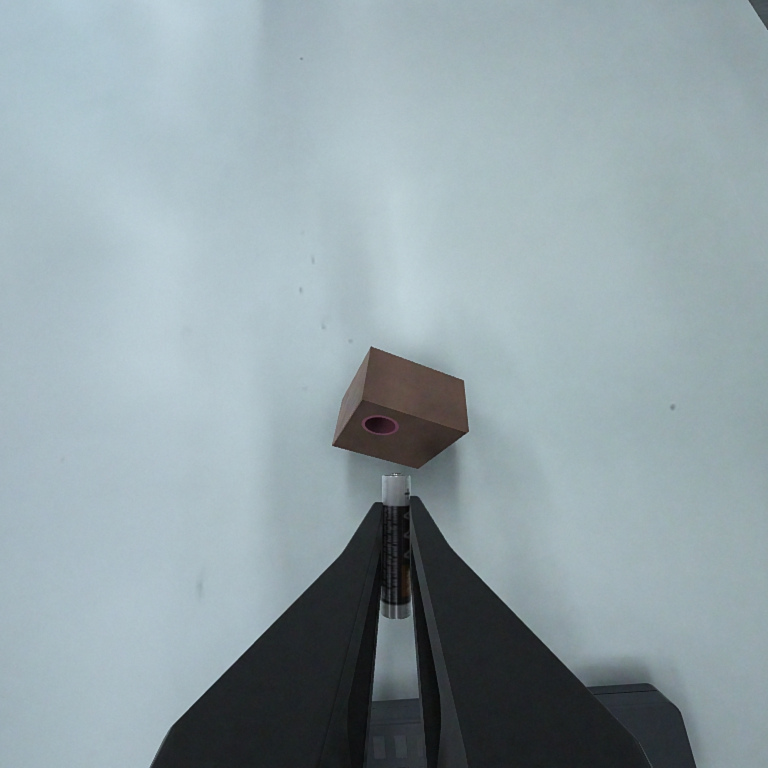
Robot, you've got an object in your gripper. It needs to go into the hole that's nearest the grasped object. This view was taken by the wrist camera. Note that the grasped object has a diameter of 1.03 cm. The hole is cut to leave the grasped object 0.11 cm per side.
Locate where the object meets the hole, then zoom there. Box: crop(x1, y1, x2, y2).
crop(290, 370, 510, 590)
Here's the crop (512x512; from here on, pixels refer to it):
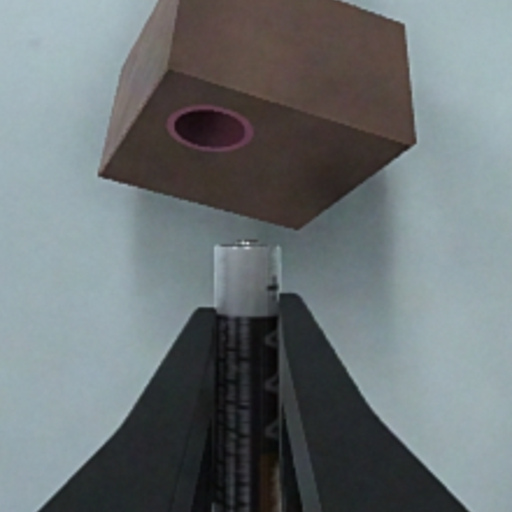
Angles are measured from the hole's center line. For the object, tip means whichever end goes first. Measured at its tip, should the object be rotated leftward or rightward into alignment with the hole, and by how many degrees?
Rightward, 5°
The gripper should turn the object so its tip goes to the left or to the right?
So the tip goes to the right.
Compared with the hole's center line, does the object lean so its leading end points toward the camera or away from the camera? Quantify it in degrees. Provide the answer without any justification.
Toward, 23°
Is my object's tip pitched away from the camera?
No.
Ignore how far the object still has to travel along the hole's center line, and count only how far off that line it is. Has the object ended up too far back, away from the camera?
Yes
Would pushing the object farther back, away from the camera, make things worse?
Yes
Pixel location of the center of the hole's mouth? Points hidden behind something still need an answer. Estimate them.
[209, 129]
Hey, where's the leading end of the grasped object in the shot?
[247, 240]
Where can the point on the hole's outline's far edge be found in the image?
[208, 147]
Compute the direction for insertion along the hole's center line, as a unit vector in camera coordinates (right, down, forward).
[0.09, -0.77, 0.63]
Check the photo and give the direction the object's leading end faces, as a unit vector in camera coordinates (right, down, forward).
[0.01, -0.96, 0.27]
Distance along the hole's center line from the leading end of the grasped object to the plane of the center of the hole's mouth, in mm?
18.1 mm
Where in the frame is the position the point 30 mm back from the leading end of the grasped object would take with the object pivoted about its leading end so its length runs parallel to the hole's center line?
[232, 460]
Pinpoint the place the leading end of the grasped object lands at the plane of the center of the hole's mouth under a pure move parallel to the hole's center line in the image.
[254, 140]
